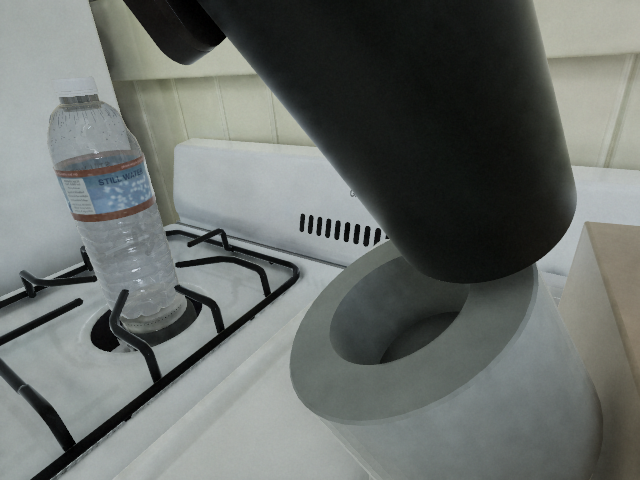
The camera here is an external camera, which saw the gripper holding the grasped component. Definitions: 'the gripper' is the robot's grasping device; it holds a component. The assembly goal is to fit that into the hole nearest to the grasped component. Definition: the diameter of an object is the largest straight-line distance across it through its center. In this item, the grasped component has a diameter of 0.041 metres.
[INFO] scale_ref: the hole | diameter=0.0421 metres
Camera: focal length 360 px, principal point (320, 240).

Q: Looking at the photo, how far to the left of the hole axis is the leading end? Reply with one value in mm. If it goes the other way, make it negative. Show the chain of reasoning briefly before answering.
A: Leading end at (474, 209), hole at (393, 300)
Gap along the axis ≈ 12.6 mm
Pushed straight in, it lands at (494, 248)
Its miss has a component of 113.3 px to the right
Scale that way ≈ 3.89 px/mm
Offset = 113.3 / 3.89 = 29.1 mm
So: -29.1
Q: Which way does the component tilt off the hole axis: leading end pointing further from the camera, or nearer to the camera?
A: Further
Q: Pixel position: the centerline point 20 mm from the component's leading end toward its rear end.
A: (446, 153)
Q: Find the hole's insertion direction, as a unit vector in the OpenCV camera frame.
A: [0.55, 0.76, 0.34]
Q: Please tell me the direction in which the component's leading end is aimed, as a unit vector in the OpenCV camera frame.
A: [0.56, 0.53, 0.63]
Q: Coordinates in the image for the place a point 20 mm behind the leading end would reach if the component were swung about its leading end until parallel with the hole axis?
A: (438, 139)
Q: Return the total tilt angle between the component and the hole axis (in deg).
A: 22
